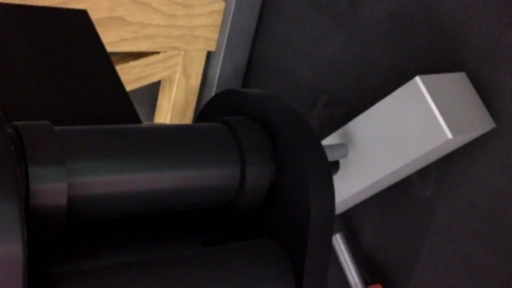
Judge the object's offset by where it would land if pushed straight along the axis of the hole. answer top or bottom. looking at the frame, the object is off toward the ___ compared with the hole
top
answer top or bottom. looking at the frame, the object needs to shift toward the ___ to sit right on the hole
bottom
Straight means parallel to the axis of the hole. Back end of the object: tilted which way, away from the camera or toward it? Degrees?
Away from the camera, 7°
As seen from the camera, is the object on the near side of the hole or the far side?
near
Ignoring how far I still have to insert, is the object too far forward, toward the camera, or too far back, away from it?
It's too far forward.
